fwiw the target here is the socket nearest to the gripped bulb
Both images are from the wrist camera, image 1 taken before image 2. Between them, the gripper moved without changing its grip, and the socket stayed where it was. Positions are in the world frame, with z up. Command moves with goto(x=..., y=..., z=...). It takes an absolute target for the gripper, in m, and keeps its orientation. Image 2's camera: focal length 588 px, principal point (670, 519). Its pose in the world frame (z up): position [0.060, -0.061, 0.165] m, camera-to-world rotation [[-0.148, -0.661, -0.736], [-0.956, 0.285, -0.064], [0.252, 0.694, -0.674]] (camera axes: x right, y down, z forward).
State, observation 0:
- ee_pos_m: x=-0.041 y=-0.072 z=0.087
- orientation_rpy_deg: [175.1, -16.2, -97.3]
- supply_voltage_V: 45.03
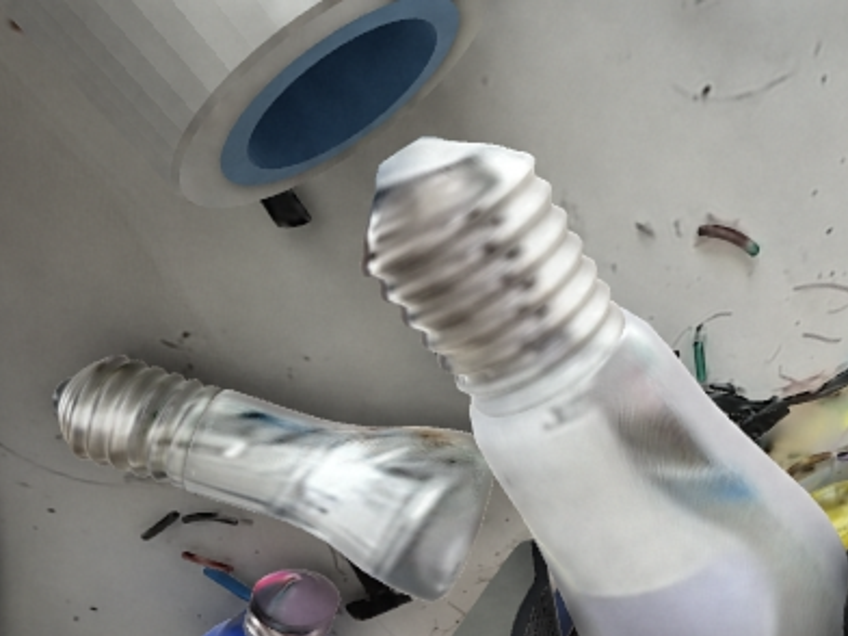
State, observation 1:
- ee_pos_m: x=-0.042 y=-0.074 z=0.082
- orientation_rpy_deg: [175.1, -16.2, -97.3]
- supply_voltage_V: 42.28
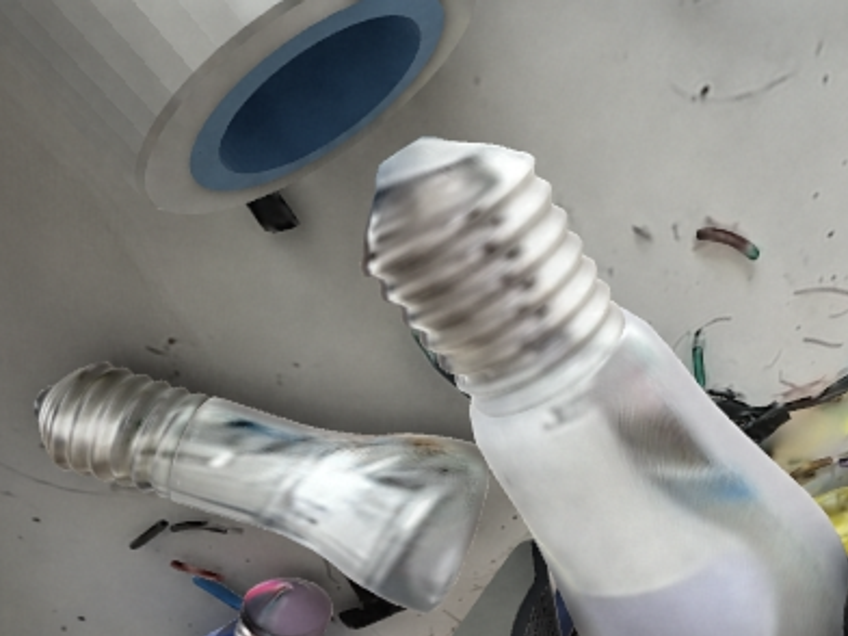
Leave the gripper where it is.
goto(x=-0.042, y=-0.074, z=0.082)
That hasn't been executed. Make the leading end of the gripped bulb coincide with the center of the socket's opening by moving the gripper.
goto(x=-0.037, y=-0.066, z=0.074)
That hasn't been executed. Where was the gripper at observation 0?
x=-0.041 y=-0.072 z=0.087
